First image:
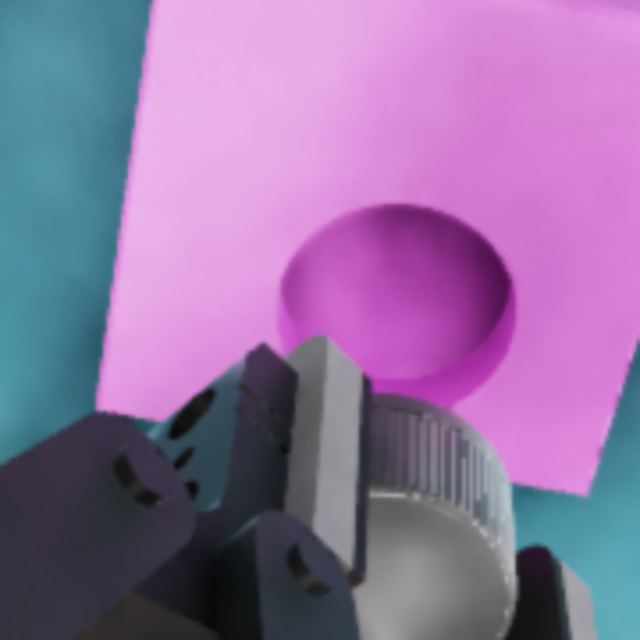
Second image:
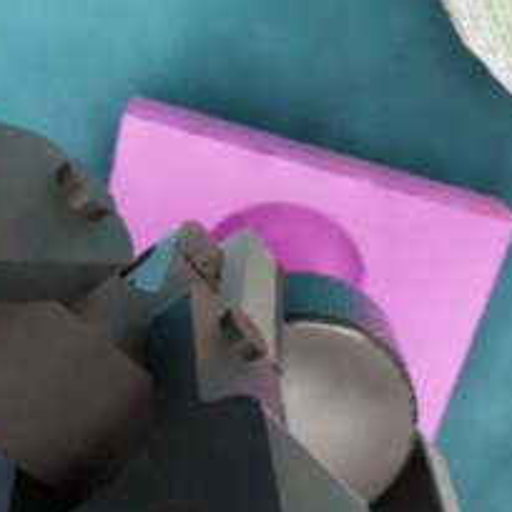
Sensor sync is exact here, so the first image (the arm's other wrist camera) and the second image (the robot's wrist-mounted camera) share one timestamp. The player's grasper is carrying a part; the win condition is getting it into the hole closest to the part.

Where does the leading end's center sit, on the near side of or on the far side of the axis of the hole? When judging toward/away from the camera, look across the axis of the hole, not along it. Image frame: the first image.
far side
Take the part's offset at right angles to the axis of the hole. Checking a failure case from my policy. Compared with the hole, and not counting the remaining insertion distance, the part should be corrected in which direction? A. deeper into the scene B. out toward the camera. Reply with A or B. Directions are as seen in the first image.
B
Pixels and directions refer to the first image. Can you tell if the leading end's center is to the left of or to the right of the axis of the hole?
left
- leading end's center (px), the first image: (377, 504)
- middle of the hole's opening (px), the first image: (396, 314)
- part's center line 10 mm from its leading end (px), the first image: (374, 560)
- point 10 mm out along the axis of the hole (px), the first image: (396, 352)
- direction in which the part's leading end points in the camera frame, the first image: [0.03, -0.57, 0.82]
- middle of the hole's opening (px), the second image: (278, 288)
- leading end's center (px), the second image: (296, 372)
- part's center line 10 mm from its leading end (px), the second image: (299, 403)
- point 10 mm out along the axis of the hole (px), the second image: (278, 310)
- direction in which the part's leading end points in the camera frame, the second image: [-0.07, -0.45, 0.89]
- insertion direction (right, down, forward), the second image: [-0.04, -0.48, 0.88]
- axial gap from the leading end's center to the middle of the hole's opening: 39.3 mm
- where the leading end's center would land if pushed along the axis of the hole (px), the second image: (293, 274)
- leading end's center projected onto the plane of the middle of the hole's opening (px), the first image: (377, 334)
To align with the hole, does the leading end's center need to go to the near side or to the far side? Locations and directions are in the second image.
far side
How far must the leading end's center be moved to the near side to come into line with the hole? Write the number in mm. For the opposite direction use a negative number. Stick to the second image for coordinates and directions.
-2.7
